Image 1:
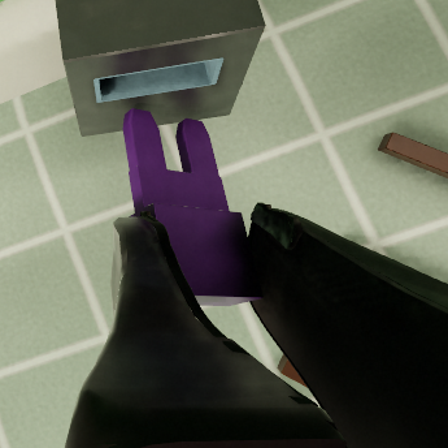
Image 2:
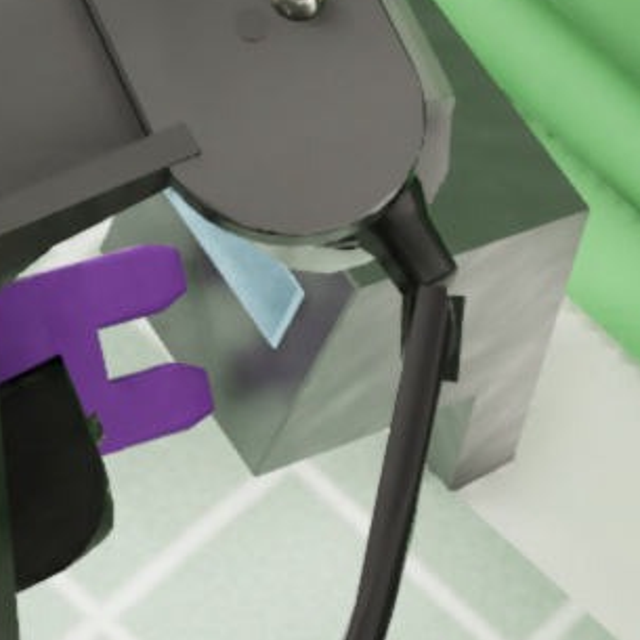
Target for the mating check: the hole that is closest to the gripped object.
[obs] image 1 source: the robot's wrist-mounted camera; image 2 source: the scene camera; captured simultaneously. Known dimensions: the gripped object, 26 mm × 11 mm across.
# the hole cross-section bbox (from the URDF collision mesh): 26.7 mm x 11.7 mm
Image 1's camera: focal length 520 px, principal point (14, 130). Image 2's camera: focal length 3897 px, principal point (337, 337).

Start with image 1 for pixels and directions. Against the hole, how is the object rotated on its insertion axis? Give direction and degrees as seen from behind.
Clockwise 35°
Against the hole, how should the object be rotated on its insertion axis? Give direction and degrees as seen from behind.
Anticlockwise 35°
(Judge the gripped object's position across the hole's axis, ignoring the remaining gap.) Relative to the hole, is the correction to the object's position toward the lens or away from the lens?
Toward the lens
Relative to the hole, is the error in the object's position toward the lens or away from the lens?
Away from the lens
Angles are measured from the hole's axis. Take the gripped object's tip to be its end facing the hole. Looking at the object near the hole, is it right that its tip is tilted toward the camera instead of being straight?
No
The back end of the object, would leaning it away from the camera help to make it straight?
Yes
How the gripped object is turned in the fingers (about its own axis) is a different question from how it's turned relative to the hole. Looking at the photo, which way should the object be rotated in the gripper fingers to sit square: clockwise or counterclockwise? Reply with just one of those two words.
counterclockwise
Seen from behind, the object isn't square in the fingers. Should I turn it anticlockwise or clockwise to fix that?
anticlockwise
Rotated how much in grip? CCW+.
-21°
